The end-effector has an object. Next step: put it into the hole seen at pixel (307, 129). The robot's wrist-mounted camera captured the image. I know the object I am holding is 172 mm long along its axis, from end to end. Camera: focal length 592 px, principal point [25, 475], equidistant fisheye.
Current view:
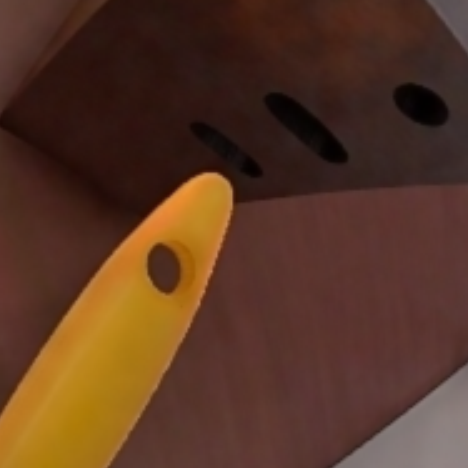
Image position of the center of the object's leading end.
[220, 178]

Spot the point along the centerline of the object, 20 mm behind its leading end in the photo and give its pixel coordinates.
[155, 283]

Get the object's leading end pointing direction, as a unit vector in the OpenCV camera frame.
[0.53, -0.84, -0.05]

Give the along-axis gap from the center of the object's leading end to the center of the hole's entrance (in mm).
16.2

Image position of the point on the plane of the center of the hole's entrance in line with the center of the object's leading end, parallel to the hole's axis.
[262, 101]

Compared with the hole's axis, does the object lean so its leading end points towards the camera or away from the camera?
Away

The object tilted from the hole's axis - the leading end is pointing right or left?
Right

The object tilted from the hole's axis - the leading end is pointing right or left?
Right
